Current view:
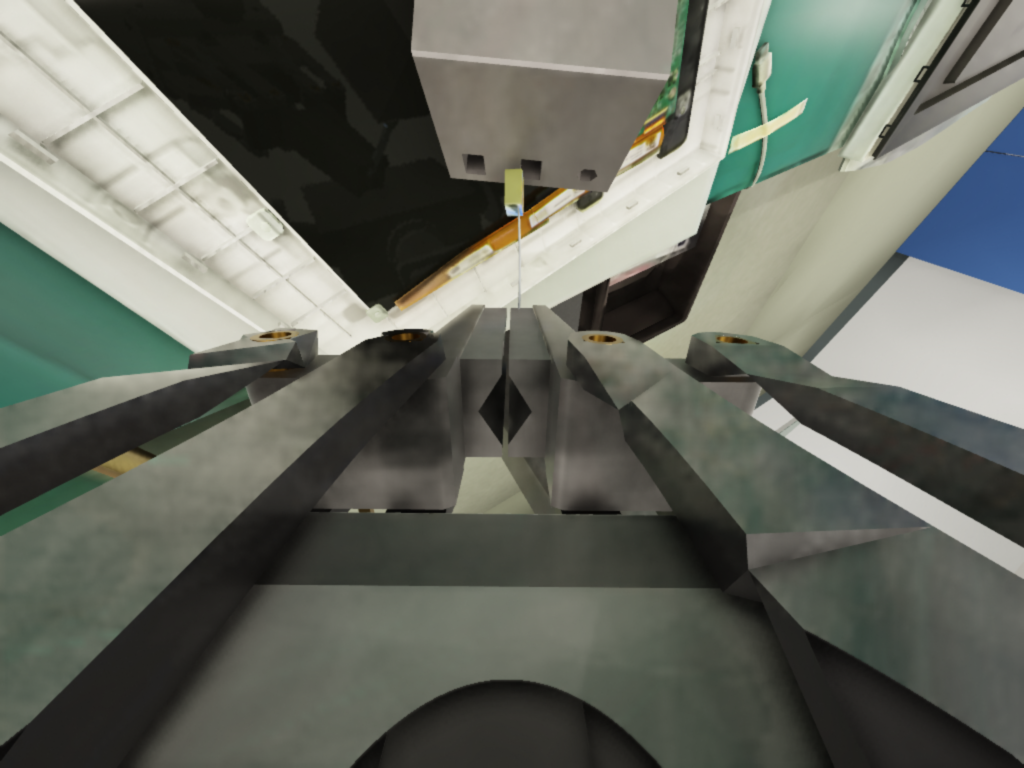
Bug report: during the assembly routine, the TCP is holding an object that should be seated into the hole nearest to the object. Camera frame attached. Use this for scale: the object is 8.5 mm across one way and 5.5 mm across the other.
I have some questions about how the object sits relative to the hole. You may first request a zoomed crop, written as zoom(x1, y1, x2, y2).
zoom(450, 130, 590, 270)
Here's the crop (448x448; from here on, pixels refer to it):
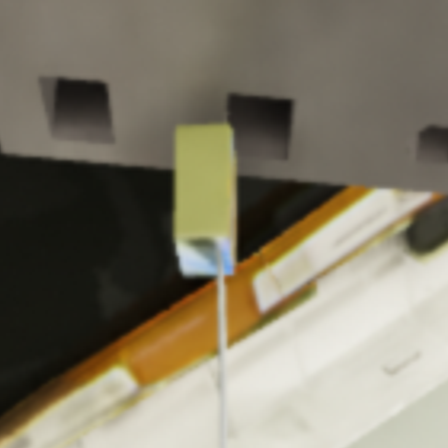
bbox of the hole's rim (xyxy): [224, 93, 296, 160]
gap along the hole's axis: 2.3 mm
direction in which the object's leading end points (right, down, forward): [0.01, -1.00, -0.05]
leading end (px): x=207, y=145
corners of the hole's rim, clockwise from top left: x=227, y=93, x=296, y=99, x=287, y=160, x=224, y=155
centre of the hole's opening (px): x=258, y=128
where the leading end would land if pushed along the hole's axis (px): x=209, y=123

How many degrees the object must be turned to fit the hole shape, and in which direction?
6° clockwise

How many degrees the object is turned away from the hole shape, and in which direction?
6° counterclockwise
